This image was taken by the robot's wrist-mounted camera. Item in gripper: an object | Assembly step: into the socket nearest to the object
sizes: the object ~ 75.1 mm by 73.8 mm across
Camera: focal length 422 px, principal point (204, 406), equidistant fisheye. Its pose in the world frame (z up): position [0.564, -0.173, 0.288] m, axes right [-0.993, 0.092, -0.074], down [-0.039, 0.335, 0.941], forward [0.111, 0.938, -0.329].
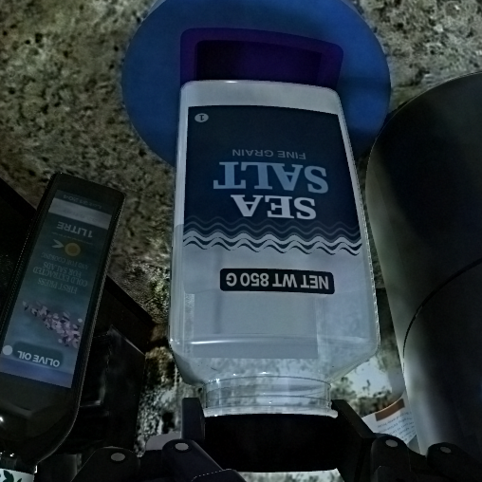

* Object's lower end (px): (255, 129)
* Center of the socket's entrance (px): (256, 97)
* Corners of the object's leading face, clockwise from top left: (181, 78), (338, 86), (309, 174), (189, 170)
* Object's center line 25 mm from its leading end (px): (257, 165)
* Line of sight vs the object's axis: 46 deg
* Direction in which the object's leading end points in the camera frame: [0.01, -0.99, 0.12]
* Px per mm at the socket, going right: 1.7
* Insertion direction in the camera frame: [0.07, -0.94, 0.33]
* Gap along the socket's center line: 46.6 mm
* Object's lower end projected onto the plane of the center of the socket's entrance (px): (254, 90)
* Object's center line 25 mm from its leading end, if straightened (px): (255, 157)
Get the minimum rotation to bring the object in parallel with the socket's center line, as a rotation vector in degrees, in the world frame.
[13, 3, 0]
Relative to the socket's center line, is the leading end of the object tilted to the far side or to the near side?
Near side
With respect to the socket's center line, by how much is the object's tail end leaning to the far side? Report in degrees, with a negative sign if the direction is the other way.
13
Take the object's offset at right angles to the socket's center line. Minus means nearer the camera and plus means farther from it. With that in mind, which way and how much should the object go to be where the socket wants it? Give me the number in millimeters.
+5.2 mm
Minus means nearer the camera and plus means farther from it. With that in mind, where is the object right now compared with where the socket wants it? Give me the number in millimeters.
-5.2 mm
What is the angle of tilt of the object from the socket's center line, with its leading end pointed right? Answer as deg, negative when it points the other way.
-2
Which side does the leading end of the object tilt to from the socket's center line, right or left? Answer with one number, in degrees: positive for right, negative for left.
-2
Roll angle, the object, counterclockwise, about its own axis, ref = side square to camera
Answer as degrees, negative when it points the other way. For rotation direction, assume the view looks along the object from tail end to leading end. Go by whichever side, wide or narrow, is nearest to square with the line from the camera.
-7
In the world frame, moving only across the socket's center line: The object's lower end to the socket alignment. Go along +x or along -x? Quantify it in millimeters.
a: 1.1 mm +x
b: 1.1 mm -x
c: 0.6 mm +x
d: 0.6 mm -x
b
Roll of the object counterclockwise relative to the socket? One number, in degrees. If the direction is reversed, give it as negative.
2
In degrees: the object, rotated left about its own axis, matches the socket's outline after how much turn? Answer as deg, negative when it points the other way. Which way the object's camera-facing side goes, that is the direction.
-2
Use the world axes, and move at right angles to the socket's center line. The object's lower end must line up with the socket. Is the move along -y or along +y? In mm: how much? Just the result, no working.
5.2 mm +y
